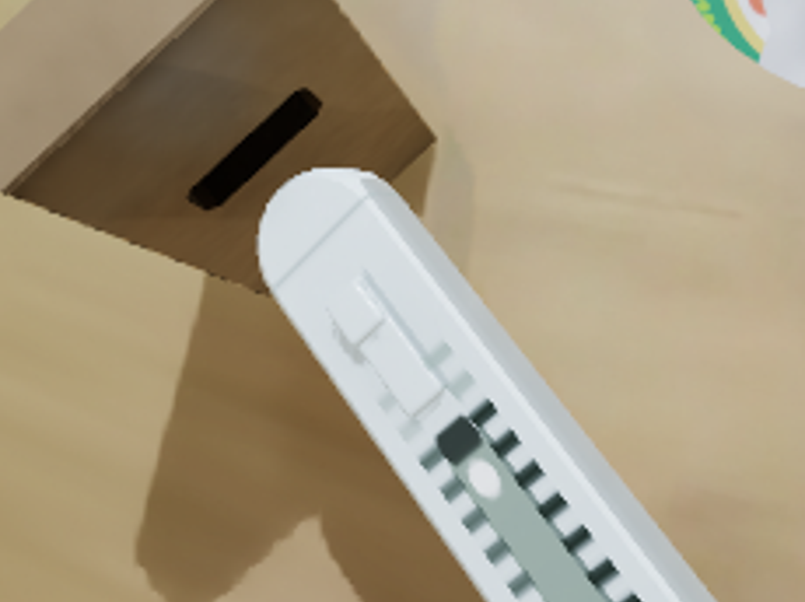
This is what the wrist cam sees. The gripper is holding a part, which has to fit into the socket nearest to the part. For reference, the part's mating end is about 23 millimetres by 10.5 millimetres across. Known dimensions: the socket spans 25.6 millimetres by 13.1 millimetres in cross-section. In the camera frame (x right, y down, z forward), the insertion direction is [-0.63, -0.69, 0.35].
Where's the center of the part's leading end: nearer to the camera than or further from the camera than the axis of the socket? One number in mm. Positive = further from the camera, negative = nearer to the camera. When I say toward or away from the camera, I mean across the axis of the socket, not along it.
-4.9
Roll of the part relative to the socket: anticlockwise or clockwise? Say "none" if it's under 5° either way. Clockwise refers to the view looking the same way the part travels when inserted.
anticlockwise
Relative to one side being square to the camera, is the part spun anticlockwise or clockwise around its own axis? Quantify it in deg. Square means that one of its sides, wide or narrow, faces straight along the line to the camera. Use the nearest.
24° anticlockwise
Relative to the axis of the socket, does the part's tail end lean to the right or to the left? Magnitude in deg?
5° left
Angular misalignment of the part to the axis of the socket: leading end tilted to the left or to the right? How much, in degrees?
5° right
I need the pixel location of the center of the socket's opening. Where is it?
(256, 151)
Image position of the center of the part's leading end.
(293, 187)
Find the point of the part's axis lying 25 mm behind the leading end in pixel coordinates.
(390, 319)
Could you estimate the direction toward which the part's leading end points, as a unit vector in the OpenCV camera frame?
[-0.57, -0.73, 0.37]
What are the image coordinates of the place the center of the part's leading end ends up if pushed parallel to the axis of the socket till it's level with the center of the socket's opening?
(250, 138)
